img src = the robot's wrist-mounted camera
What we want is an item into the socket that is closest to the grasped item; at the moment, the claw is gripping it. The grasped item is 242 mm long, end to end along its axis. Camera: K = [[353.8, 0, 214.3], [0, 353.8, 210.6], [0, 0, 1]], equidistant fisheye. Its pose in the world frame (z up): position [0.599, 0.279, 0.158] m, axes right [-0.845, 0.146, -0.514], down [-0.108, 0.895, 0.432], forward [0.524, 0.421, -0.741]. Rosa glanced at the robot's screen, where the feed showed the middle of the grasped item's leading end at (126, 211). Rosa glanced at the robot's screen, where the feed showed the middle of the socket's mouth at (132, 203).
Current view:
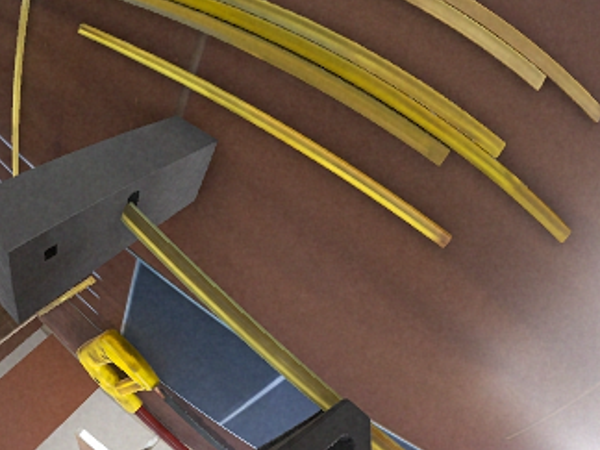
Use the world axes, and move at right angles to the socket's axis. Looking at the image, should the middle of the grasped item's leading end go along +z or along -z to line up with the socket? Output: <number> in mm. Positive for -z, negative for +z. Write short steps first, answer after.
Move toward the bottom of the picture ≈ -4.1 mm, along [0.34, 0.57, 0.75]
Move to the far side ≈ 2.6 mm, along [0.38, 0.64, -0.66]
z: -4.1 × 0.75 + 2.6 × -0.66 = -4.8 mm
Final answer: 4.8

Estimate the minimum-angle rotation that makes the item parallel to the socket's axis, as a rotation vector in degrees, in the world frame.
[-3, -5, 4]

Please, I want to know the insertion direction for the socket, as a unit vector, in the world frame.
[0.86, -0.51, 0.00]

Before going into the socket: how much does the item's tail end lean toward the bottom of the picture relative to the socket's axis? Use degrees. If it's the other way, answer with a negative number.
7

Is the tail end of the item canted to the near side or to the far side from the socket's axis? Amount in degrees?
1° to the near side

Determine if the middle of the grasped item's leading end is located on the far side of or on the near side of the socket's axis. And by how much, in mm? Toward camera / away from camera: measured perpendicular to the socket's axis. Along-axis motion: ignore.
2.6 mm to the near side

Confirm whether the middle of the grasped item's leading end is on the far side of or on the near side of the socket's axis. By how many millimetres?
2.6 mm to the near side

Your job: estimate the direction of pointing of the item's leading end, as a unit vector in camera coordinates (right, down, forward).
[-0.72, -0.64, 0.27]

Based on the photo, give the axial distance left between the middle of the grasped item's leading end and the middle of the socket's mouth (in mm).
1.3

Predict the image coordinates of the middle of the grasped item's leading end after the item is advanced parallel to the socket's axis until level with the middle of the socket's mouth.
(124, 209)
